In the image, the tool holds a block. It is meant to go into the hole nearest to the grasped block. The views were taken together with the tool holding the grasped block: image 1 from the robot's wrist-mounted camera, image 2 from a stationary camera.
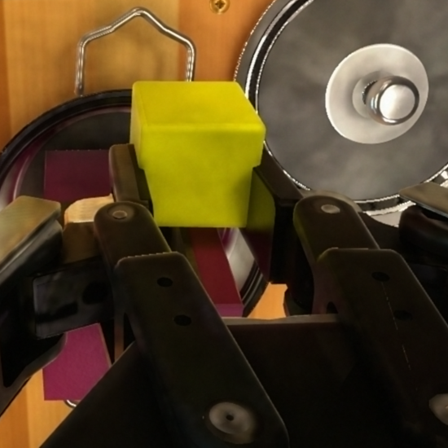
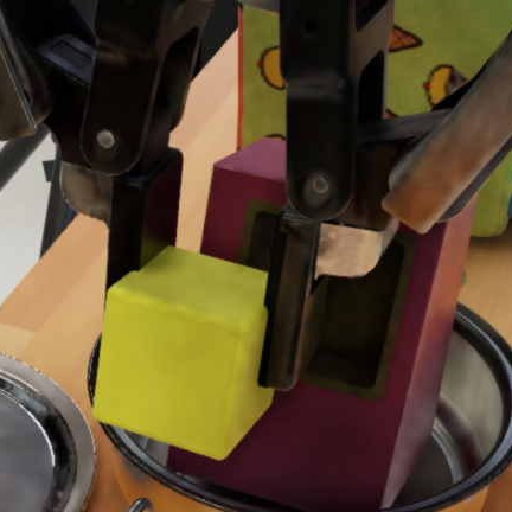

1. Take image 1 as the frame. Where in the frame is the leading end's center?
[184, 198]

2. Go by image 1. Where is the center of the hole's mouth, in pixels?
[124, 241]

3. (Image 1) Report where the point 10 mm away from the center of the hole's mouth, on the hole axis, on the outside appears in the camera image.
[125, 212]

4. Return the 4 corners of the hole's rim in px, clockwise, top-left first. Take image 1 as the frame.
[65, 206], [173, 204], [193, 283], [66, 285]

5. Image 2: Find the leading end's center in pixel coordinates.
[219, 324]

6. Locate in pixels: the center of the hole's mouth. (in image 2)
[315, 300]

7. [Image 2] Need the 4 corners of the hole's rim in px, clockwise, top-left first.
[255, 209], [406, 243], [373, 391], [230, 353]

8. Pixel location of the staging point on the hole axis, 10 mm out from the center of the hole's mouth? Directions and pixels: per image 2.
[301, 313]

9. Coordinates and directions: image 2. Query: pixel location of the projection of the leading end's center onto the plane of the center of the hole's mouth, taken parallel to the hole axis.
[233, 313]

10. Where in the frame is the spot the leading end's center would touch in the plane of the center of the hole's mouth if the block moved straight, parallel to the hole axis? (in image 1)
[182, 224]

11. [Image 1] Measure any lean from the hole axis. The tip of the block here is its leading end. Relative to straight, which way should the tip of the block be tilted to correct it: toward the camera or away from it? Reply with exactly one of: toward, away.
away

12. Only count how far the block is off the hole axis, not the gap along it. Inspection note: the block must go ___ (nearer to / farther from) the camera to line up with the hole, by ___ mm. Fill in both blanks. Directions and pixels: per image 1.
Nearer to, 9.9 mm

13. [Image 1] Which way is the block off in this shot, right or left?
It's off to the right.

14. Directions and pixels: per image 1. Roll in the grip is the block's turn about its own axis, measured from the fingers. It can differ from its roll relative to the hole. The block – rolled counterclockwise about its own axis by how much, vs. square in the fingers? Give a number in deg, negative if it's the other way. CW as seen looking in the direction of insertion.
-1

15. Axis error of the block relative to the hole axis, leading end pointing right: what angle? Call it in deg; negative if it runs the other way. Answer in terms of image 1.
0

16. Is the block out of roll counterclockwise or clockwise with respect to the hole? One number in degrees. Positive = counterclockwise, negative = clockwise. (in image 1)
-1

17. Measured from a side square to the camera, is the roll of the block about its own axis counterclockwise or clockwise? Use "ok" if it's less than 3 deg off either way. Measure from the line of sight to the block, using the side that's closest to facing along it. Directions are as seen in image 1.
counterclockwise

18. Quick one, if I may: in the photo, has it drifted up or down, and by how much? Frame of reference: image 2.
Down, 4.9 mm

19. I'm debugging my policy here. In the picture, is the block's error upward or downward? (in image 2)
Downward

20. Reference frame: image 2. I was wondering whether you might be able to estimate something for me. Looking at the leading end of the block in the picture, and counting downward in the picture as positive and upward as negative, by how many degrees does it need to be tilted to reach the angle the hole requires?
+5°
